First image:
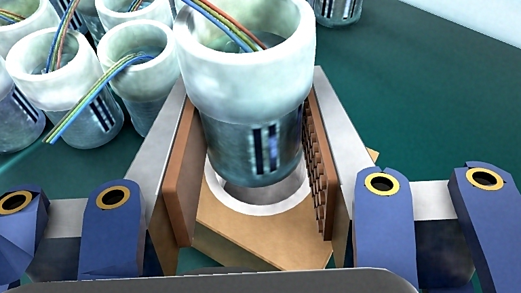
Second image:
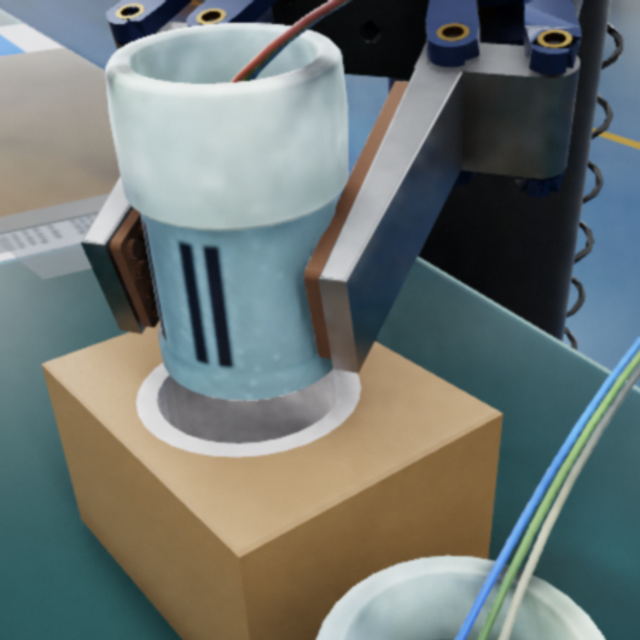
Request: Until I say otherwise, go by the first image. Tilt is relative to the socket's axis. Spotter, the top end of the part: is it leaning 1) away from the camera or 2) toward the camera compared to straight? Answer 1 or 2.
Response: 1

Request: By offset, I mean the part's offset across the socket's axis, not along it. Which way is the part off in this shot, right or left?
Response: It's off to the left.
